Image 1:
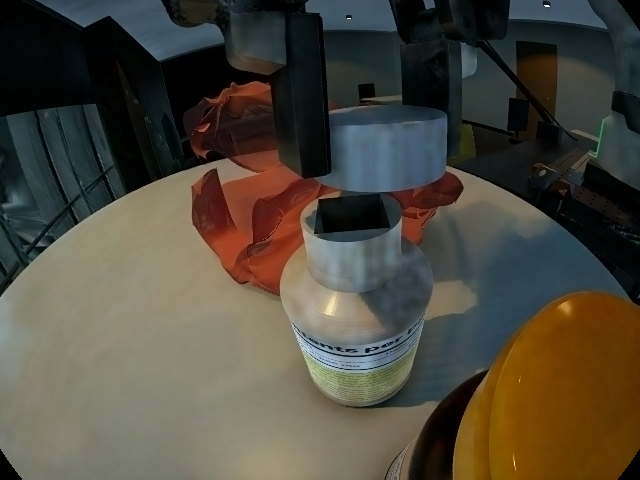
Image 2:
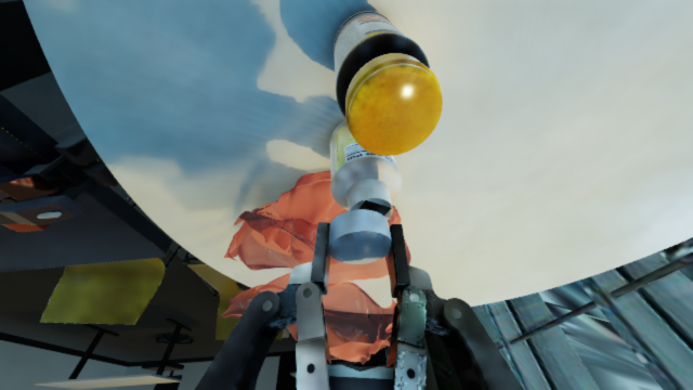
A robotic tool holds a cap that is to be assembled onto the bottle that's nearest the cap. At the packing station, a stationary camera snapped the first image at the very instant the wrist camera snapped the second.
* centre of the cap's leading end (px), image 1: (378, 164)
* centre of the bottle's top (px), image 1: (350, 211)
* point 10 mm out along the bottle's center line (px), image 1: (347, 181)
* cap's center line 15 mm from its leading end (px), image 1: (374, 114)
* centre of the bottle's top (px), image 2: (371, 213)
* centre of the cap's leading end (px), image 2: (358, 228)
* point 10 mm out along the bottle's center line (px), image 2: (373, 224)
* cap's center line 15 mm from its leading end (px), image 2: (360, 248)
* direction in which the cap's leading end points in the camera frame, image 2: [-0.06, -0.72, 0.69]
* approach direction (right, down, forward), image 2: [-0.06, -0.71, 0.71]
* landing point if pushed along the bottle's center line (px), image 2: (356, 213)
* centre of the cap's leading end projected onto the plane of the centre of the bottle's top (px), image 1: (380, 202)
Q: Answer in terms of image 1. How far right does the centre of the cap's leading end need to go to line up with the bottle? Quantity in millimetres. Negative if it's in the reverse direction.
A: -9.3
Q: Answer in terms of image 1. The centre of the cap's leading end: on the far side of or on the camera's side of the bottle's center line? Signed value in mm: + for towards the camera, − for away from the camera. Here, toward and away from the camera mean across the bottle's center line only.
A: -4.8
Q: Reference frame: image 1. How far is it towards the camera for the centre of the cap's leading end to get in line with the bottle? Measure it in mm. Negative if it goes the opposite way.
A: 4.8
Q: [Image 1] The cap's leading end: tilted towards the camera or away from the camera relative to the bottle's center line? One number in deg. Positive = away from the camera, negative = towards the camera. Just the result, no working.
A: -1
